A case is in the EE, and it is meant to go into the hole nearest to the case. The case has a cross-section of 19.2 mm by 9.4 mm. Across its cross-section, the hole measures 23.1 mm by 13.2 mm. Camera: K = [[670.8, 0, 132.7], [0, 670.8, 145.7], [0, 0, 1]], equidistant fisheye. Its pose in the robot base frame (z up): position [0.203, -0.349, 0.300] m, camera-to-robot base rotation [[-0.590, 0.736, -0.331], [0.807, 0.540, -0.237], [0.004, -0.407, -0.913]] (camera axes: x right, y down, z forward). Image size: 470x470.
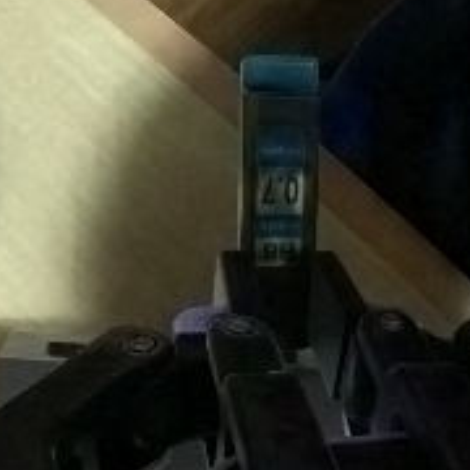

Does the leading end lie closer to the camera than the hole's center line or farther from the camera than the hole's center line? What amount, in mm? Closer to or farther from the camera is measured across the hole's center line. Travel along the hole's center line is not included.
Can't tell exactly from this view: somewhere between 9.0 mm closer and 1.0 mm farther. A closer look or another angle would help.
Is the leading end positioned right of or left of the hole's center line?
Right
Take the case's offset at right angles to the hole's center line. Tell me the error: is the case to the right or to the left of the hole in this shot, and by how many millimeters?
To the right, 2.9 millimeters
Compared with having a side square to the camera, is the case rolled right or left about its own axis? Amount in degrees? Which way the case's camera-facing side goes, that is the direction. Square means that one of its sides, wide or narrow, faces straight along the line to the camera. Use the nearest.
Right, 10°
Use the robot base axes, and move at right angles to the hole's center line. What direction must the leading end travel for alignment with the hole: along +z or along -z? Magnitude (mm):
-z, 1.0 mm
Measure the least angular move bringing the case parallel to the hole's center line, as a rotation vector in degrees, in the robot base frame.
[0, -1, -2]
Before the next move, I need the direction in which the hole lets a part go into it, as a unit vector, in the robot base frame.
[0.76, 0.51, -0.40]
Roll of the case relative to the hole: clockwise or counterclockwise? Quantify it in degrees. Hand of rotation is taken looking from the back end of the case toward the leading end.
Clockwise, 1°
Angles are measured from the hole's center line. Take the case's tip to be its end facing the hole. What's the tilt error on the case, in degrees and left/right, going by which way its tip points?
2° right
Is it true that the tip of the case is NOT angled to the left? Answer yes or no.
yes
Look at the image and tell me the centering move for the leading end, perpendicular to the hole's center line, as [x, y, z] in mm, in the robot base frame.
[1.2, -2.5, -1.0]
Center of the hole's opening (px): [260, 356]
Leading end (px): [271, 346]
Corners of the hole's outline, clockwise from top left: [213, 348], [297, 349], [308, 363], [219, 363]
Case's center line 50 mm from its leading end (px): [278, 153]
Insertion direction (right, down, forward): [-0.04, 1.00, -0.01]
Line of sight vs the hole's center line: 73°
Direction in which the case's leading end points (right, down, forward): [-0.01, 1.00, 0.01]
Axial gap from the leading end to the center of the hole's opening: 3.2 mm
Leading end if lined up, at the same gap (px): [260, 345]
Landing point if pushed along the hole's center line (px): [270, 357]
